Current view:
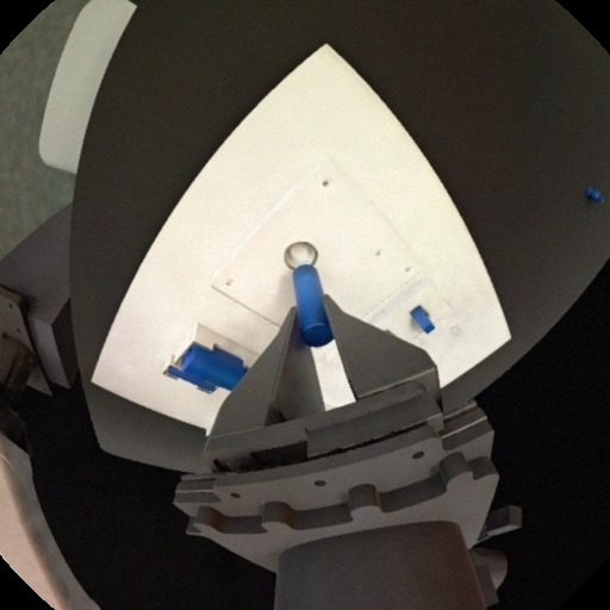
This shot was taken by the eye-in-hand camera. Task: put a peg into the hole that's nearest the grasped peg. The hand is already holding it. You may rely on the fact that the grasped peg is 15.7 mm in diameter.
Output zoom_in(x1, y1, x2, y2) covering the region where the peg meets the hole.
zoom_in(250, 220, 390, 360)
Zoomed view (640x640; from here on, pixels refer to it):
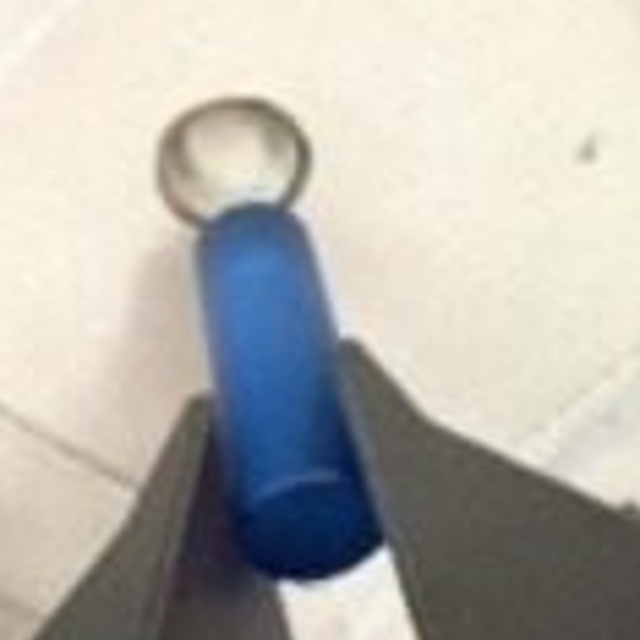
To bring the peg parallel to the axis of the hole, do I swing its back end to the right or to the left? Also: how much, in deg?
0.2 deg left
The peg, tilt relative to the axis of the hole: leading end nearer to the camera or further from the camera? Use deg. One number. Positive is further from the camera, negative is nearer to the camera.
0.5
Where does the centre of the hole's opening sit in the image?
(231, 166)
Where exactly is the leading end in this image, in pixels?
(252, 252)
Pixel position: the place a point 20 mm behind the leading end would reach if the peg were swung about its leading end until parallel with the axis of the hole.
(273, 350)
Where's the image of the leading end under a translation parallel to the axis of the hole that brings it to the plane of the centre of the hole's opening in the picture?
(236, 176)
